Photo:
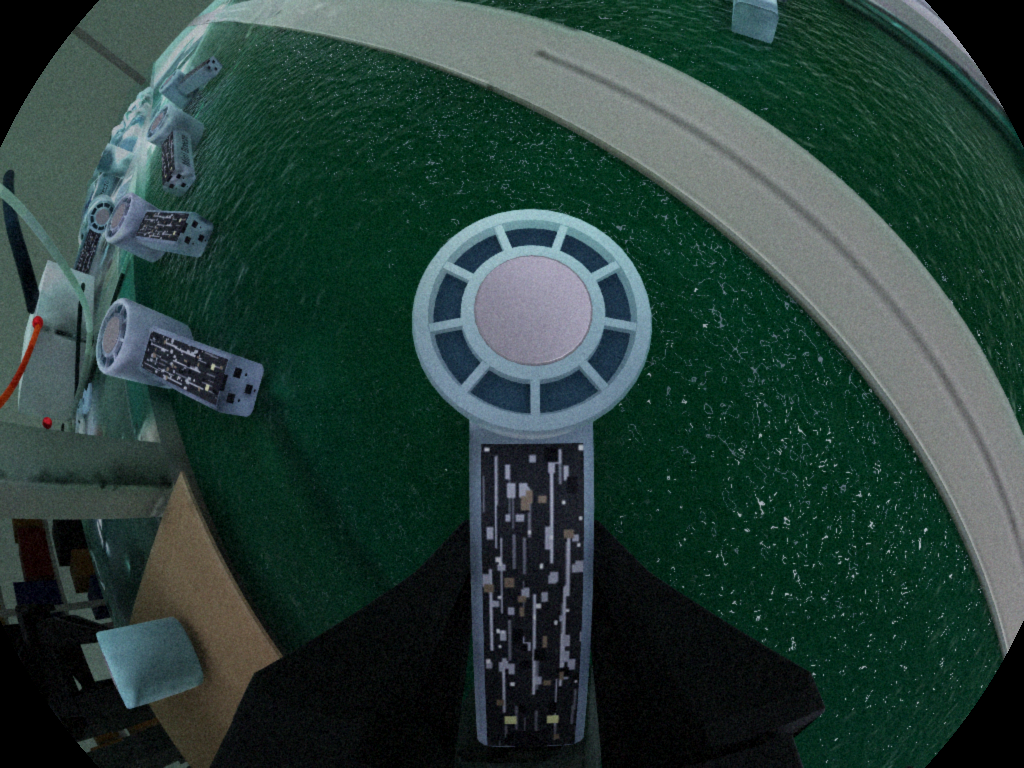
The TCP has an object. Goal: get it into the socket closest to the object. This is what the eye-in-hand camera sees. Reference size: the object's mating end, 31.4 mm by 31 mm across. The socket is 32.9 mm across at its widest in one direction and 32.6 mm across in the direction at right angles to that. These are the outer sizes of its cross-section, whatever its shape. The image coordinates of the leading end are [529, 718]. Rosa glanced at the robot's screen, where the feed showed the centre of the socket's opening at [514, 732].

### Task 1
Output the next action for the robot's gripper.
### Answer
Swing the object's tail end 12° left and 4° to the far side, pivoting on its leading end. Twist it 11° clockwise, as seen from its tail end. Move the object 6.0 mm left and 3.1 mm to the far side. Then guide it straight in.

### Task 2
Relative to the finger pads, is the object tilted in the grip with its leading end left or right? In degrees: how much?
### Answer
Right, 1°

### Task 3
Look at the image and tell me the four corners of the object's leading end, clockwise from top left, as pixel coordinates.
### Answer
[483, 692], [573, 691], [586, 745], [475, 747]

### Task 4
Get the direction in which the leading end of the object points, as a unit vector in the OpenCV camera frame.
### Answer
[0.01, 0.98, -0.18]

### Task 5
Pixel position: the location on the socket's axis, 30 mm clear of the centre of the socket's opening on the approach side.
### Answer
[493, 662]

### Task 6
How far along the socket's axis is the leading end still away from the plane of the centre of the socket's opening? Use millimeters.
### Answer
6.9 mm

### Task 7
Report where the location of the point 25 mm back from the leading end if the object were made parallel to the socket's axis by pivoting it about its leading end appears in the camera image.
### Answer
[512, 657]

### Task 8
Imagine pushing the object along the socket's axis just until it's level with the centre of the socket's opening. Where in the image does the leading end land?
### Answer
[534, 733]
